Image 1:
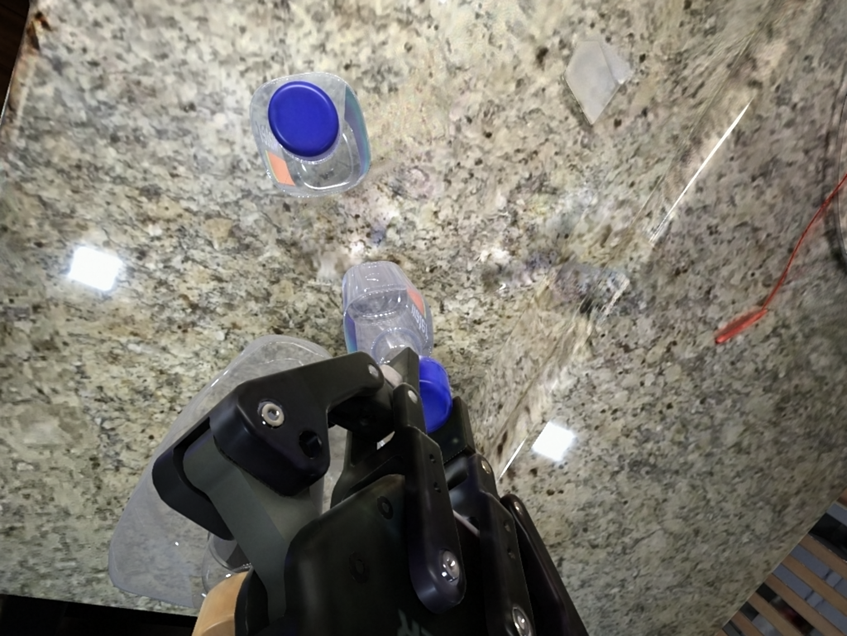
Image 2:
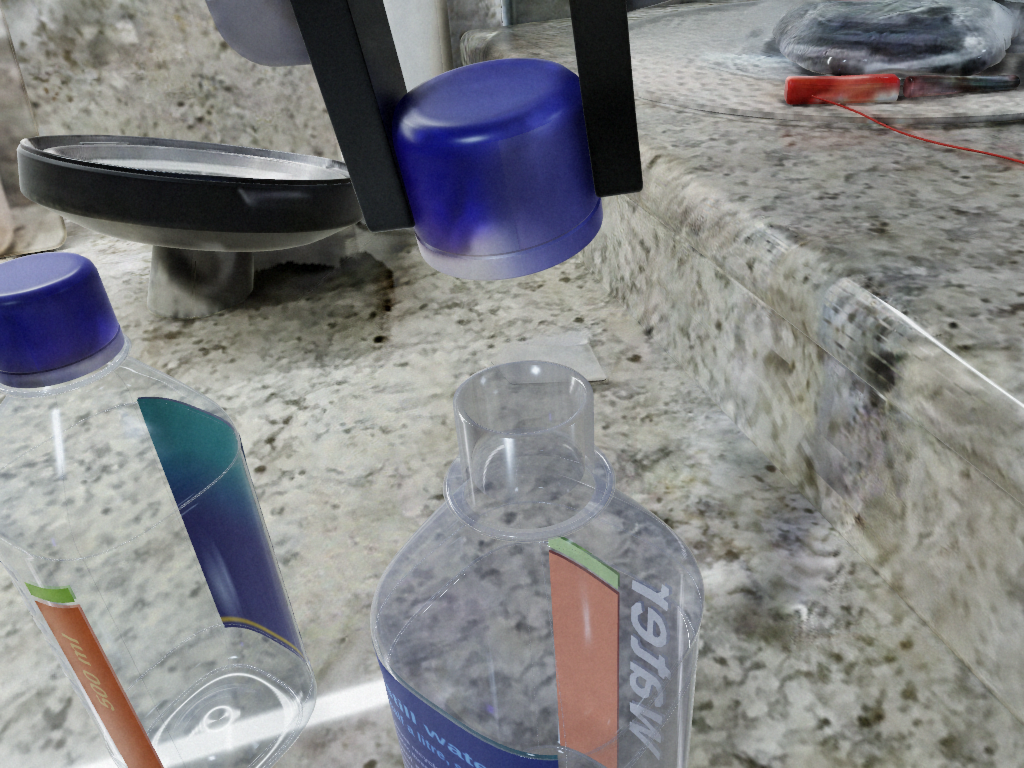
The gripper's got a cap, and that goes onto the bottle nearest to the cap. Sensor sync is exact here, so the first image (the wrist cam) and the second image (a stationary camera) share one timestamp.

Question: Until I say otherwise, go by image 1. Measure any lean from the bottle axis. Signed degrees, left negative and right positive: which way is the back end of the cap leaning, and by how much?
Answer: -10°
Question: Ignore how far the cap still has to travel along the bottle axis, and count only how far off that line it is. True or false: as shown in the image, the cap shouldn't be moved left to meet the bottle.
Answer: False
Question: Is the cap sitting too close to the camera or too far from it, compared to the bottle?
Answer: Too close
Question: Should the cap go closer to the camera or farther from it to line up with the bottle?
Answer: Farther
